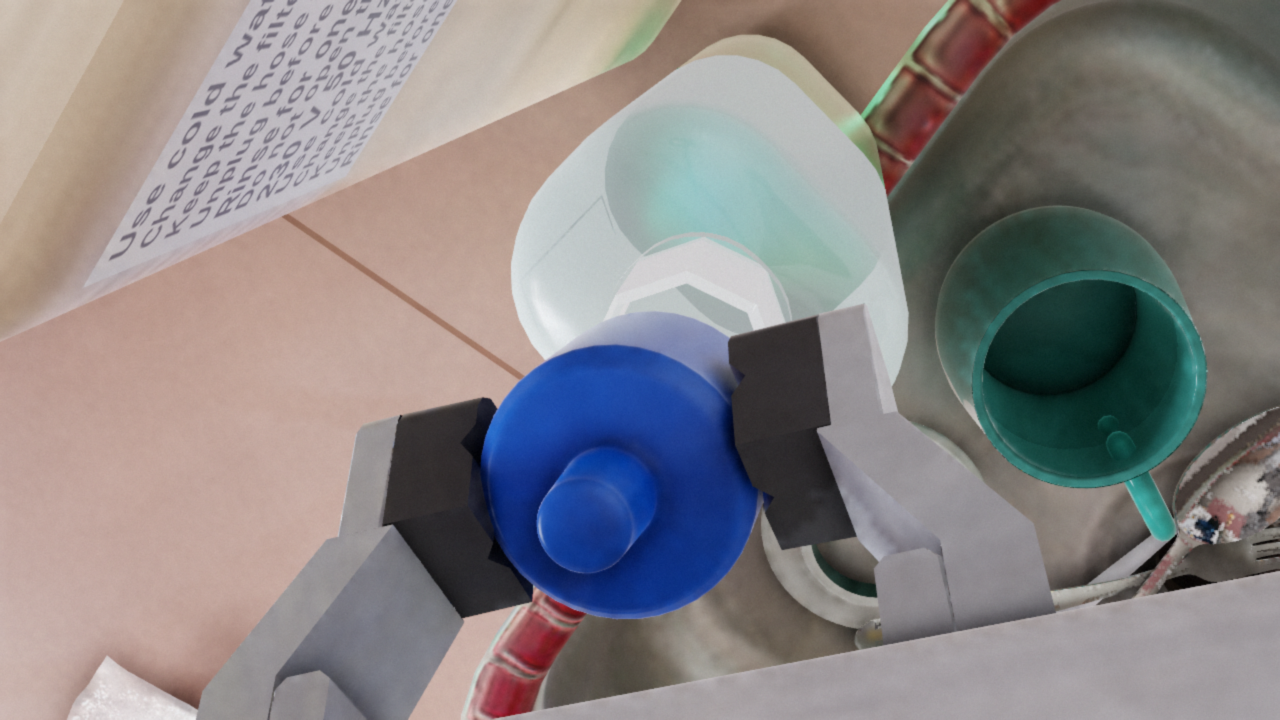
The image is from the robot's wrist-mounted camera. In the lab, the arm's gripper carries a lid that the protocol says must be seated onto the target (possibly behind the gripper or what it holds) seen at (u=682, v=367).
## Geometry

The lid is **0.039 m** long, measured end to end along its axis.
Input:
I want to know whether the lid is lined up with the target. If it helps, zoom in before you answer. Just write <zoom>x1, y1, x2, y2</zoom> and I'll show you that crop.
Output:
<zoom>430, 110, 990, 670</zoom>
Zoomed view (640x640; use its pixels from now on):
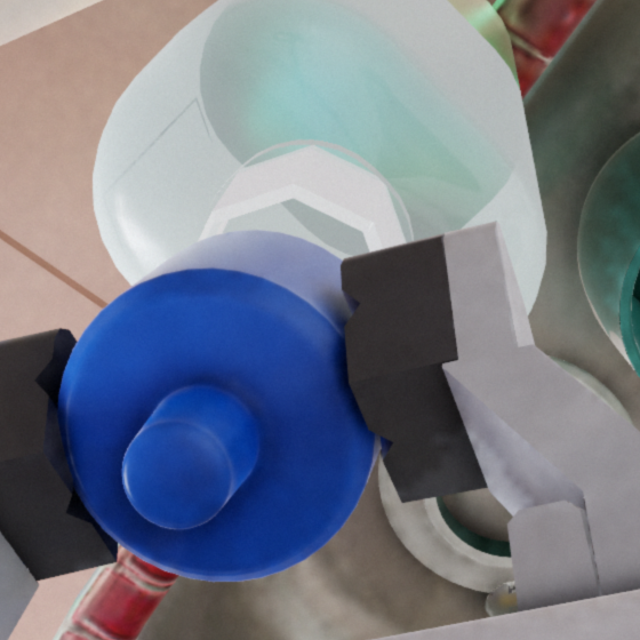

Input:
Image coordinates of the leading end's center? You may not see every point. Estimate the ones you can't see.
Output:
[259, 368]

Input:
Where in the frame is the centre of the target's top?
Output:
[288, 294]

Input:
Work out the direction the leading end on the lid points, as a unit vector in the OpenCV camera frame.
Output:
[0.19, -0.19, 0.96]

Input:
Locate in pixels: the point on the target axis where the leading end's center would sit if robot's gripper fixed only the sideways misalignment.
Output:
[281, 312]

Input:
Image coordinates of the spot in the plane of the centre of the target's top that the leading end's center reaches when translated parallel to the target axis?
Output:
[266, 348]

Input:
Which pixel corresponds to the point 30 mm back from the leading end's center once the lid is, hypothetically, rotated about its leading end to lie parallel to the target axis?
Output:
[216, 478]

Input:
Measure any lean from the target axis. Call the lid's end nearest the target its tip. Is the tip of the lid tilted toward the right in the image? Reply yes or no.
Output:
yes

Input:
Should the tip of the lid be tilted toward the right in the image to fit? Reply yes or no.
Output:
no

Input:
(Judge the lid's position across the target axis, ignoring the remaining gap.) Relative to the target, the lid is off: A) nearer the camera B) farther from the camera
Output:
B

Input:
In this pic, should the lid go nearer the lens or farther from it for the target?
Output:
Nearer

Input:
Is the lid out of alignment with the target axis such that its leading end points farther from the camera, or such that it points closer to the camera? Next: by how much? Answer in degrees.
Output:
Farther, 3.1 degrees

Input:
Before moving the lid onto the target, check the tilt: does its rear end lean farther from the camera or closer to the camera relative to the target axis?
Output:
Closer
